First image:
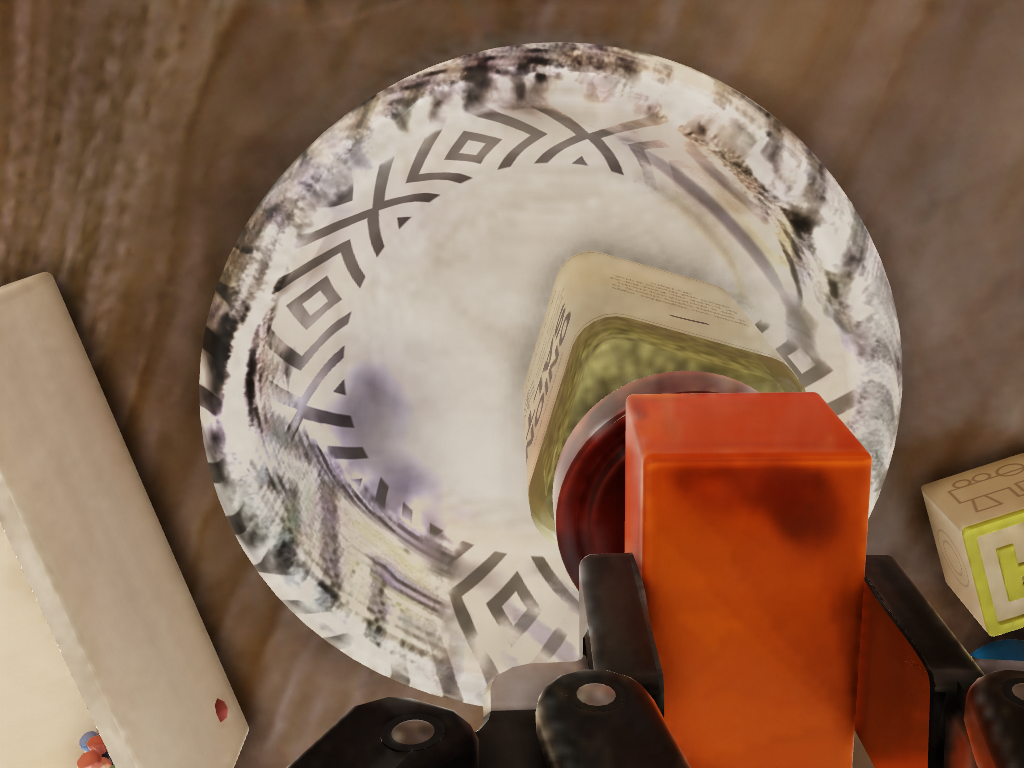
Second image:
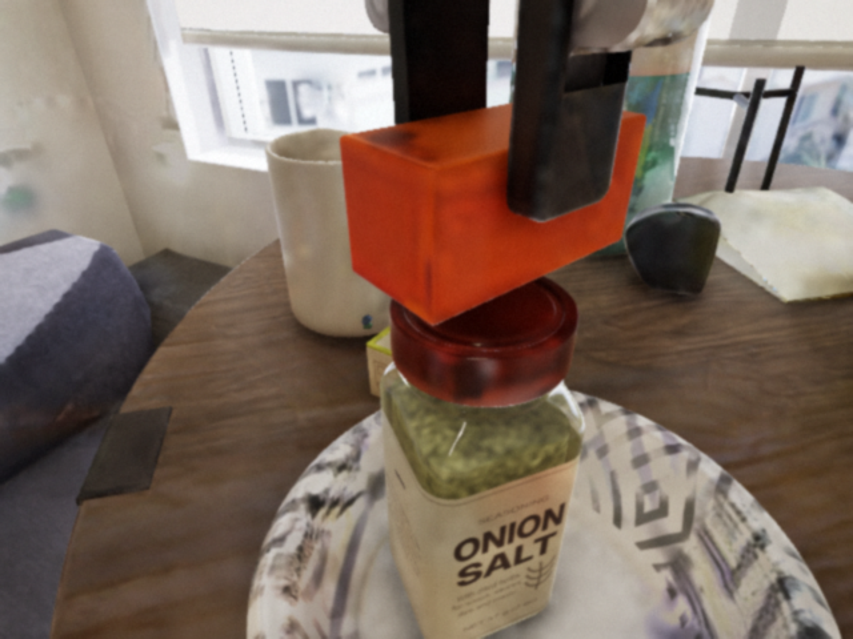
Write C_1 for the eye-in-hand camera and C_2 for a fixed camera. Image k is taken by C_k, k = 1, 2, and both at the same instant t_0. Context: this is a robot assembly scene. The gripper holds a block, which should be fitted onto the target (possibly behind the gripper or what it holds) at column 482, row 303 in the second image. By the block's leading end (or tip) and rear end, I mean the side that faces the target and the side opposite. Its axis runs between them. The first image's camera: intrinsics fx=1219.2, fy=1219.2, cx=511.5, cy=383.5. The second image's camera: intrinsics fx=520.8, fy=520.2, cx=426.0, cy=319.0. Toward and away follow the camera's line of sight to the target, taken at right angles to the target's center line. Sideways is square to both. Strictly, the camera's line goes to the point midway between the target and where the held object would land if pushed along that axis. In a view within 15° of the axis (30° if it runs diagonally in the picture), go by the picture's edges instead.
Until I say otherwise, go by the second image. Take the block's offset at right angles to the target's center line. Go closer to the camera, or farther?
Closer.
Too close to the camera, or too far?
Too far.
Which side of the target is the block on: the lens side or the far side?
the far side
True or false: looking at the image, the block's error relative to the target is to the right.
True
